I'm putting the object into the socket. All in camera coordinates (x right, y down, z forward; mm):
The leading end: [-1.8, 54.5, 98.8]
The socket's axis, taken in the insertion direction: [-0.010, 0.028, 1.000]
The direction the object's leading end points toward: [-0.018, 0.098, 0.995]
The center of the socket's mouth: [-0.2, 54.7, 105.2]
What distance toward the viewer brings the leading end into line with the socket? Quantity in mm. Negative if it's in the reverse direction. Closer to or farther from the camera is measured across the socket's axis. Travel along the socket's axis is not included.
-0.1
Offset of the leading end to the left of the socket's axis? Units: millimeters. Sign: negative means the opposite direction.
1.7
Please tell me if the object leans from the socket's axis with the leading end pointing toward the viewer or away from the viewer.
away
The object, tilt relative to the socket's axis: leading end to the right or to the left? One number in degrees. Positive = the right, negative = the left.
0
